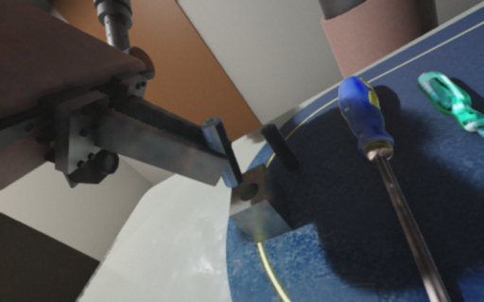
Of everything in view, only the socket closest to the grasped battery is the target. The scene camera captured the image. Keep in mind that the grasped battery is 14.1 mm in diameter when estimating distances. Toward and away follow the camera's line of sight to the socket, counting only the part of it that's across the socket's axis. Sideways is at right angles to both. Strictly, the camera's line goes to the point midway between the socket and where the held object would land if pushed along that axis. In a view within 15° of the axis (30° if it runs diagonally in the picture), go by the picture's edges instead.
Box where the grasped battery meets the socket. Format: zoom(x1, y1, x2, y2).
zoom(170, 110, 300, 240)
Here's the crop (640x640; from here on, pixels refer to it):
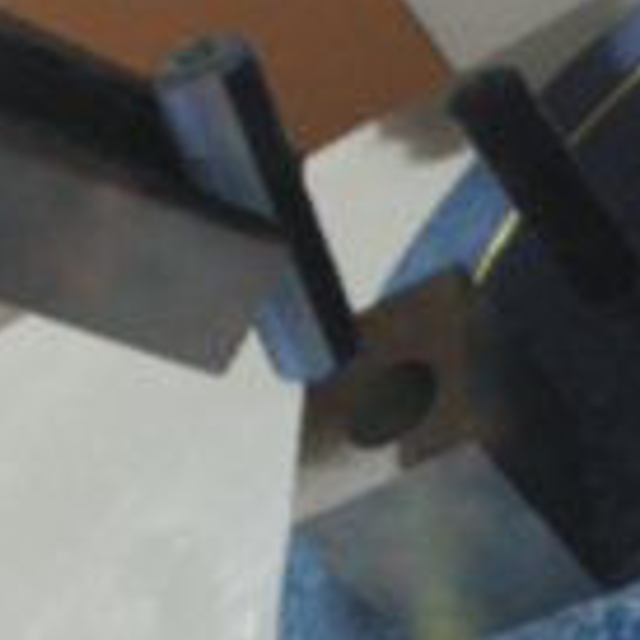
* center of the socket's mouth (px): [390, 403]
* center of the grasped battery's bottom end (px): [318, 355]
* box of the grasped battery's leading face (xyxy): [273, 324, 363, 388]
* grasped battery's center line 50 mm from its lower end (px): [193, 47]
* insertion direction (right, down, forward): [0.57, 0.71, 0.43]
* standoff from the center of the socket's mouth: 8.2 mm
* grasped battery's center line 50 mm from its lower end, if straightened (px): [87, 100]
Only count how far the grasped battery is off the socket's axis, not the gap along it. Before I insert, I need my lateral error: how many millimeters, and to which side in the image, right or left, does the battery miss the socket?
3.1 mm, left
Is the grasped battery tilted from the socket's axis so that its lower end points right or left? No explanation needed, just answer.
left
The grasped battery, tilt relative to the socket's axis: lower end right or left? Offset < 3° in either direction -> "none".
left
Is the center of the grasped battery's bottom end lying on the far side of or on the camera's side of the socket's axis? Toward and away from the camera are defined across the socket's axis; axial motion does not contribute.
far side
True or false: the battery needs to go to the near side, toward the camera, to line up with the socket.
True
